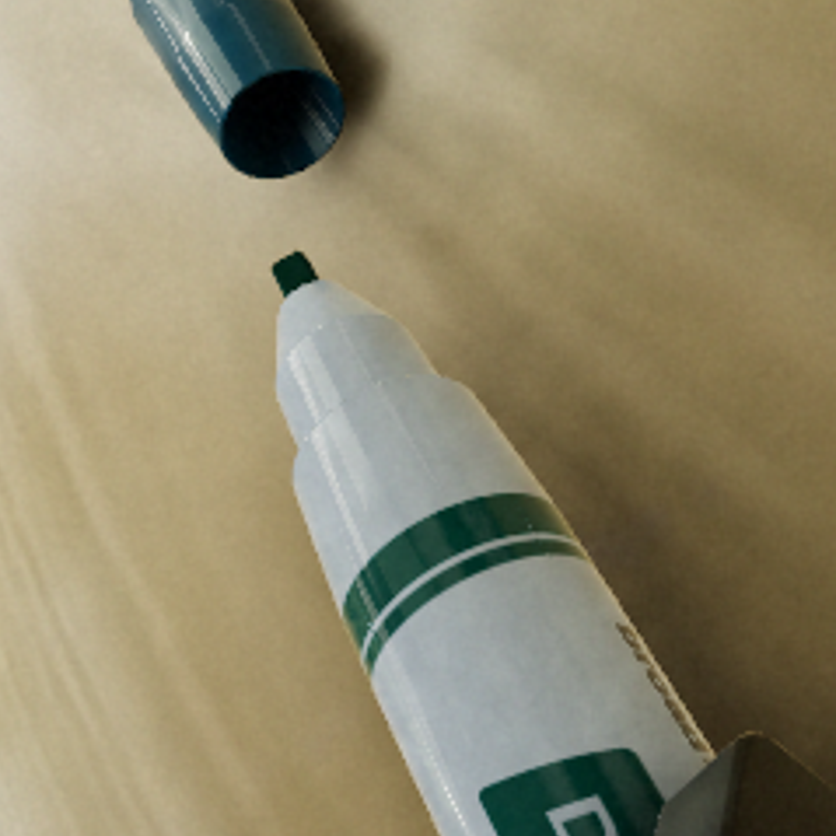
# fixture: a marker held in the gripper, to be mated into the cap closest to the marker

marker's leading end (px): (289, 263)
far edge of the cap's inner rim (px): (306, 166)
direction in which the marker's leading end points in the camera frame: [-0.43, -0.72, 0.54]
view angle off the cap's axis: 38°
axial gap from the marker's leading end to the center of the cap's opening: 2.1 cm
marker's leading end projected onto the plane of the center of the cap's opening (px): (222, 138)
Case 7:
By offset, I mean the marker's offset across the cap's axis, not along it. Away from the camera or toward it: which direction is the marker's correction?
Away from the camera.
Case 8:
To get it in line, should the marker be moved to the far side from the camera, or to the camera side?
To the far side from the camera, 2 mm.
